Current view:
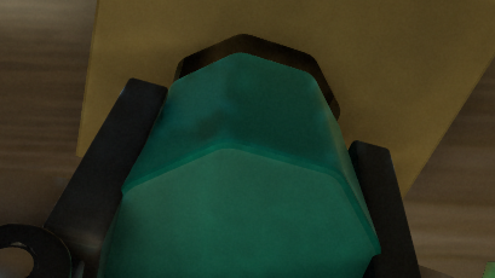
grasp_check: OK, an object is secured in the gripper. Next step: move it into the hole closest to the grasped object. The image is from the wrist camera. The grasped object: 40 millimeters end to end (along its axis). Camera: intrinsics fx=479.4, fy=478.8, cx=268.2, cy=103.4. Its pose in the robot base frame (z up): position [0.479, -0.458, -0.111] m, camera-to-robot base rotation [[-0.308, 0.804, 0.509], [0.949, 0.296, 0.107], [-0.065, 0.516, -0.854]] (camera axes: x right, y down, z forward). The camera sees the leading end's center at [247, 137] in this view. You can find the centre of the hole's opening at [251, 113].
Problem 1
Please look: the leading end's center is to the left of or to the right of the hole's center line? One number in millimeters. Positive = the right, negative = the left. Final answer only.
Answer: 0
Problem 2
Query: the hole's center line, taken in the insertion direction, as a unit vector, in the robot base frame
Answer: [0.00, 0.00, -1.00]
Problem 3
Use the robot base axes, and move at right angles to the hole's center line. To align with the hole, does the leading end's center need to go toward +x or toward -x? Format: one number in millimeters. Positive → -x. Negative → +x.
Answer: 0
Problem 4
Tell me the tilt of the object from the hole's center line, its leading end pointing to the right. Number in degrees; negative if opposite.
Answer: -2.8
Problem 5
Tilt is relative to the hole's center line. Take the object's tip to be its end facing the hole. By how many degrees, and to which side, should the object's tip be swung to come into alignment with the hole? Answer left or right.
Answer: 2.8 degrees, right
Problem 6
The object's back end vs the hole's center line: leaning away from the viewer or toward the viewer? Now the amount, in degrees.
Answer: Toward, 8.4°
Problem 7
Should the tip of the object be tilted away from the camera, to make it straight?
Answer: No
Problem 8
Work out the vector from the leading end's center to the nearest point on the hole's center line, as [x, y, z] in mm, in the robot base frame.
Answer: [-0.5, -0.2, 0.0]
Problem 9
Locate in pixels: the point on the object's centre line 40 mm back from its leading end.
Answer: [239, 267]
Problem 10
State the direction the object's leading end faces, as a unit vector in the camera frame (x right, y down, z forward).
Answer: [-0.01, -0.40, 0.92]
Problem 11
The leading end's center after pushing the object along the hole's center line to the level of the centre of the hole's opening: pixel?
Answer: [251, 115]
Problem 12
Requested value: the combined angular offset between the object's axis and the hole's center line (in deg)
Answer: 8.9°
